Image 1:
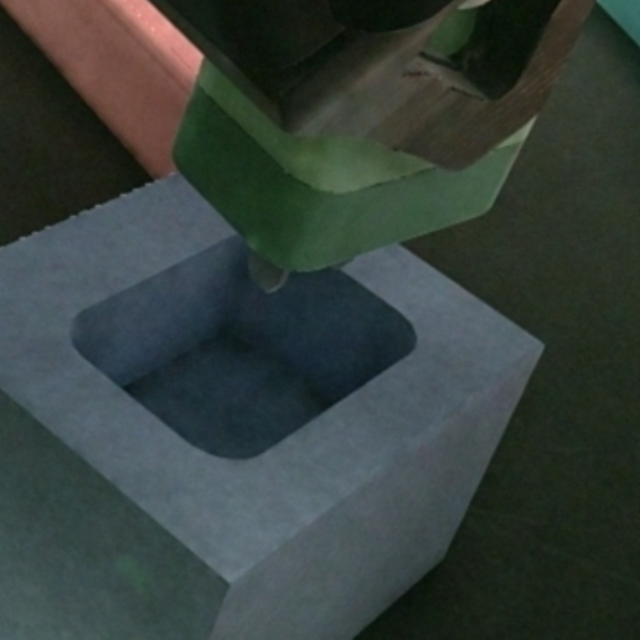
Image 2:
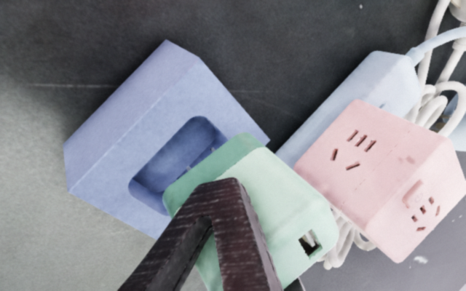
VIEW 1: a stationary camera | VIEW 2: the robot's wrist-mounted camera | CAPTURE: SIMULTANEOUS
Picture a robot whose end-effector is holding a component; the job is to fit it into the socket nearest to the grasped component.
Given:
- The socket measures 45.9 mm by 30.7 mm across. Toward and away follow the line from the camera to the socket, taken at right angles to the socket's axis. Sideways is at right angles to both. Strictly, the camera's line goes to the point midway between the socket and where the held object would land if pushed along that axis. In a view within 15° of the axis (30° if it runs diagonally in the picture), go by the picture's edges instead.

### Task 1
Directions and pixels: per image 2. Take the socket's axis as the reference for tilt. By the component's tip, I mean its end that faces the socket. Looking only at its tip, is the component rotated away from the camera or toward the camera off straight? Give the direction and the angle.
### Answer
Toward the camera, 4°
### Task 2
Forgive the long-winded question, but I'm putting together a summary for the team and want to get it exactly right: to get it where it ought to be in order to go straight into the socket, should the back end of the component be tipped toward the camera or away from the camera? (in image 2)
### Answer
Toward
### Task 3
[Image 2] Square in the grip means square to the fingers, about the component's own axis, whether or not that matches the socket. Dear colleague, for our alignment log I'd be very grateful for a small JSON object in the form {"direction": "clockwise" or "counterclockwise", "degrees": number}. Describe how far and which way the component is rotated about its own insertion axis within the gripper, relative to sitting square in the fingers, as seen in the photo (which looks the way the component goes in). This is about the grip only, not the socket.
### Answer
{"direction": "clockwise", "degrees": 2}
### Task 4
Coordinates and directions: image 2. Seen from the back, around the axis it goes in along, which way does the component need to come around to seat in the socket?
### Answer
Counterclockwise
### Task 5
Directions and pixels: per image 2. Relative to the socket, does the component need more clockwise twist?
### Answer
No.
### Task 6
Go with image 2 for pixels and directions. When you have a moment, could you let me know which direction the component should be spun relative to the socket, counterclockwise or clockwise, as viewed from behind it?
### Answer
Counterclockwise
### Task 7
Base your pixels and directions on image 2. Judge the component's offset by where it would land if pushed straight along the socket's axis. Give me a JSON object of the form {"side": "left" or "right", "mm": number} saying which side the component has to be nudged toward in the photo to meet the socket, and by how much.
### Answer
{"side": "left", "mm": 8}
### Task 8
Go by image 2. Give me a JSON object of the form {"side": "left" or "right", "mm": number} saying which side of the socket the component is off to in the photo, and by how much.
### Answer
{"side": "right", "mm": 8}
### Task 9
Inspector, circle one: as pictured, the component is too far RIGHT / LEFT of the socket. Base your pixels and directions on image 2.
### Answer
Right
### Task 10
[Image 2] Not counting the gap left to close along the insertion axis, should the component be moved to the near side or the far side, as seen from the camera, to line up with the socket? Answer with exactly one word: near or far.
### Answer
far
